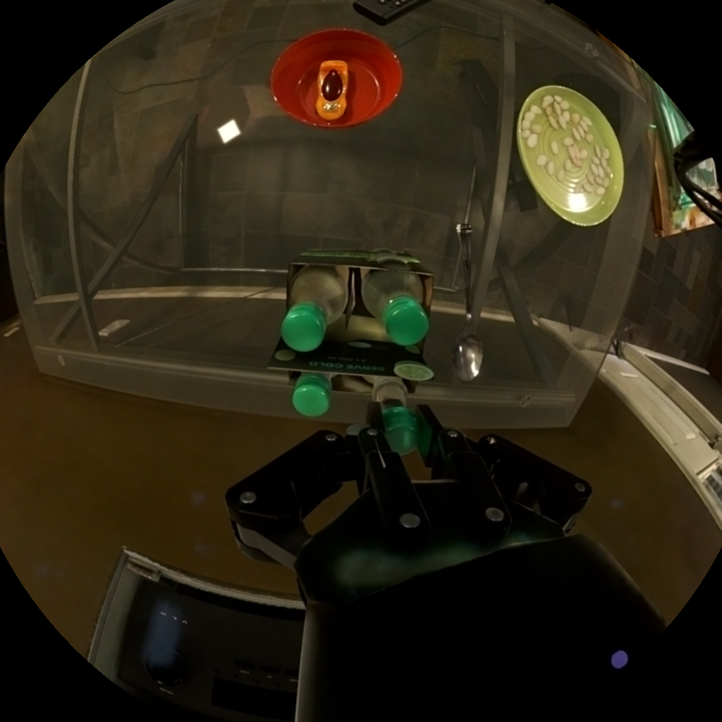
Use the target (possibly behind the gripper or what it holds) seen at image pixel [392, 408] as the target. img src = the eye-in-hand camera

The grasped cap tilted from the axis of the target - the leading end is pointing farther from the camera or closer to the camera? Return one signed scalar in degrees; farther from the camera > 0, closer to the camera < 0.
2
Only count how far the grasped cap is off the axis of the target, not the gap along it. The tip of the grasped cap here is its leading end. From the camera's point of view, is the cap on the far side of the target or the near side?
The near side
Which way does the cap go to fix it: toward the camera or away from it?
Away from the camera, 6.1 mm.
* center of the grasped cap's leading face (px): (395, 422)
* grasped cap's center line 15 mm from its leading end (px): (398, 439)
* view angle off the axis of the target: 41 degrees
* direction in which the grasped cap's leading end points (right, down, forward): [-0.01, -0.48, 0.88]
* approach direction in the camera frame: [-0.02, -0.50, 0.86]
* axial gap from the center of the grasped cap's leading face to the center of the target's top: 20.9 mm
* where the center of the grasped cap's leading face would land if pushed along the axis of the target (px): (391, 401)
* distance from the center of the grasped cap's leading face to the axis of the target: 6.1 mm
